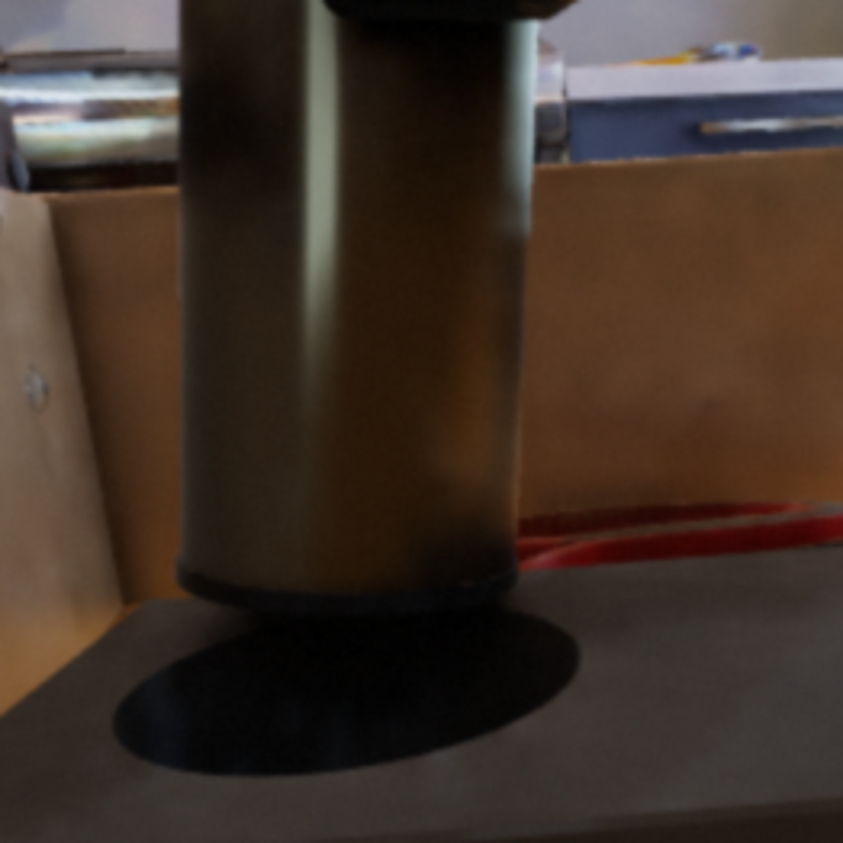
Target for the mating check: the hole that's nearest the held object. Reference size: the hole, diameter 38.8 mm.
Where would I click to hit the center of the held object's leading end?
[352, 575]

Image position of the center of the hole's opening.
[355, 674]

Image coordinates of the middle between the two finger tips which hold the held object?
[414, 65]

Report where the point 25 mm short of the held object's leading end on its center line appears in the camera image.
[356, 322]

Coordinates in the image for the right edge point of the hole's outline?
[575, 640]

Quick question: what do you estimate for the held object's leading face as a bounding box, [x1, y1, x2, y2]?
[174, 544, 518, 617]

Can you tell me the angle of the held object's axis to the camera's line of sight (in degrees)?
78

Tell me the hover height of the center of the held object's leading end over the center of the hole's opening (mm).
4

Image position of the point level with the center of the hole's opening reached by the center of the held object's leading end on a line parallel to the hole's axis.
[357, 616]

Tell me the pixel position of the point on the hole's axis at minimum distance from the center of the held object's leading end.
[349, 627]

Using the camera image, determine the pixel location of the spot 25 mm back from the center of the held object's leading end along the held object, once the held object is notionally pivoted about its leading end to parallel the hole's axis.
[320, 323]

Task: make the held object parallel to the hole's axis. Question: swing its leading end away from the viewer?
yes

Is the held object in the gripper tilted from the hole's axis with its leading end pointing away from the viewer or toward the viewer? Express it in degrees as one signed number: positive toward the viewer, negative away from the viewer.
2

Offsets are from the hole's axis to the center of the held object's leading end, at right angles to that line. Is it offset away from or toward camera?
Away

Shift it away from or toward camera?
Toward

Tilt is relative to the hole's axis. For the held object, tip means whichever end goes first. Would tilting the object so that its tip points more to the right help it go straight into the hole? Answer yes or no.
yes

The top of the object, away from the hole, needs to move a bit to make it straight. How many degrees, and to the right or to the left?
8° to the left
